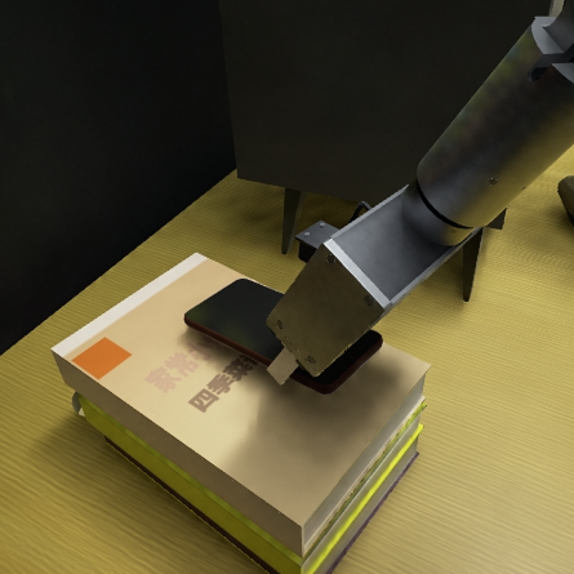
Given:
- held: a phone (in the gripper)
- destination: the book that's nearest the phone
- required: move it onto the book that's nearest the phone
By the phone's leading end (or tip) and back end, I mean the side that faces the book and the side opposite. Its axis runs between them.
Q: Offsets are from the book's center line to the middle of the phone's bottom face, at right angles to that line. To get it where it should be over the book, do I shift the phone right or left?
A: left
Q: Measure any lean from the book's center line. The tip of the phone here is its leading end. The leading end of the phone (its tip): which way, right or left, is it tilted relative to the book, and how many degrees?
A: Right, 2.2°
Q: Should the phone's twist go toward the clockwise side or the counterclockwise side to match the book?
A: counterclockwise
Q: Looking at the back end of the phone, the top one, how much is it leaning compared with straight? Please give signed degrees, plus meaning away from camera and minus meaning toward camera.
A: +5.9°
